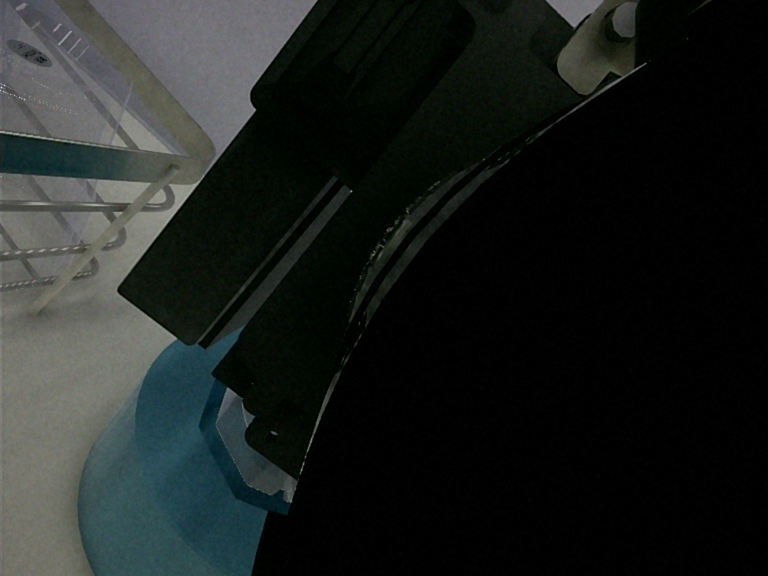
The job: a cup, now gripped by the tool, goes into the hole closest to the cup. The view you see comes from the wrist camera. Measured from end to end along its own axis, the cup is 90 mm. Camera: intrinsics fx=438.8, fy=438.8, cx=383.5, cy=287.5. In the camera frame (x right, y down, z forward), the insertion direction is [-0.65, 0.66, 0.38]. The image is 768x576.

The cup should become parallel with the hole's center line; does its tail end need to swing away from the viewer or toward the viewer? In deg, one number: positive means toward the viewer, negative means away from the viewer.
-1

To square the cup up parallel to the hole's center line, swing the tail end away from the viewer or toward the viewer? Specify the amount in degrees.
1° away

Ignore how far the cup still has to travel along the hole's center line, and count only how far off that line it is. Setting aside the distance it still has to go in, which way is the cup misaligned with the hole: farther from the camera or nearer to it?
Nearer

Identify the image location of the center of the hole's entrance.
x=284, y=432

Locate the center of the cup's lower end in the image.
x=288, y=430

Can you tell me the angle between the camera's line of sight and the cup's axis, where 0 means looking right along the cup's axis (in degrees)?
46

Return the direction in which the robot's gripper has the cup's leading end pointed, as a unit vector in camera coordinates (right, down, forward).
[-0.64, 0.66, 0.39]

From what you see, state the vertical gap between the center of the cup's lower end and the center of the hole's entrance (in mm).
6.1

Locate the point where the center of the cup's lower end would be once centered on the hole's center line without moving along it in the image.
x=292, y=424

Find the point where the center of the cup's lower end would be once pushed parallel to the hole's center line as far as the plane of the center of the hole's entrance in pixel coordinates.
x=280, y=437
